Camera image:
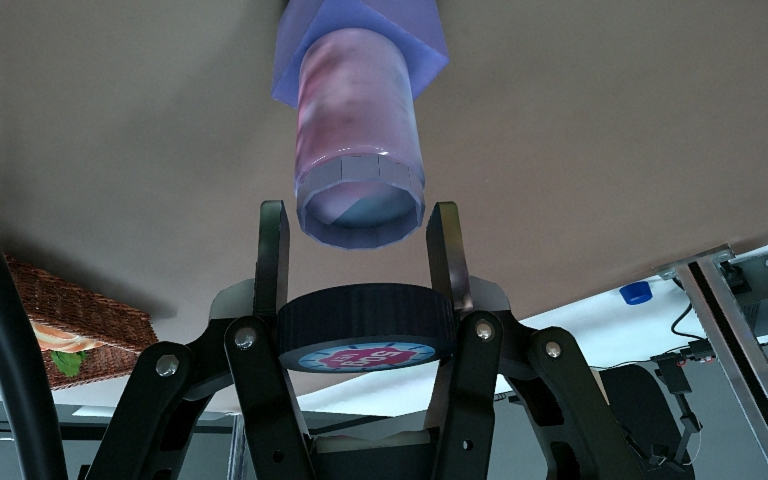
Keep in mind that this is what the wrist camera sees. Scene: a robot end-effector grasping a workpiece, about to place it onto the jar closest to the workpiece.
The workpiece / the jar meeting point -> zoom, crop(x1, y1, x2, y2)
crop(190, 100, 530, 440)
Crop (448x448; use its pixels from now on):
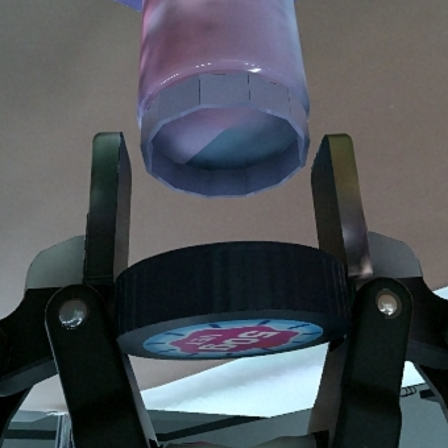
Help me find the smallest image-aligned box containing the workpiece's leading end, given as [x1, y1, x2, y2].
[115, 239, 343, 308]
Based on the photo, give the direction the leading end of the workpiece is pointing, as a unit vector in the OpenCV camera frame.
[-0.08, -0.89, 0.45]
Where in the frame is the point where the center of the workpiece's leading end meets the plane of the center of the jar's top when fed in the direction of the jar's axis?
(224, 151)
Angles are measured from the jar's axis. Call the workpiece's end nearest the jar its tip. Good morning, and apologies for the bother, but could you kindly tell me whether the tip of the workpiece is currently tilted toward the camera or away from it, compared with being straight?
Toward
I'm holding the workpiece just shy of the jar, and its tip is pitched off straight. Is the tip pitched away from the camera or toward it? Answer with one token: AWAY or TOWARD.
TOWARD
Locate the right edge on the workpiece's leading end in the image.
(341, 272)
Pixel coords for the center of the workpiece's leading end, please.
(231, 280)
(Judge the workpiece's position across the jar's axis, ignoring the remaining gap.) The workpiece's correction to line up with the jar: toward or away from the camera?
Away
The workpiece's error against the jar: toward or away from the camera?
Toward
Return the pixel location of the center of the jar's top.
(225, 157)
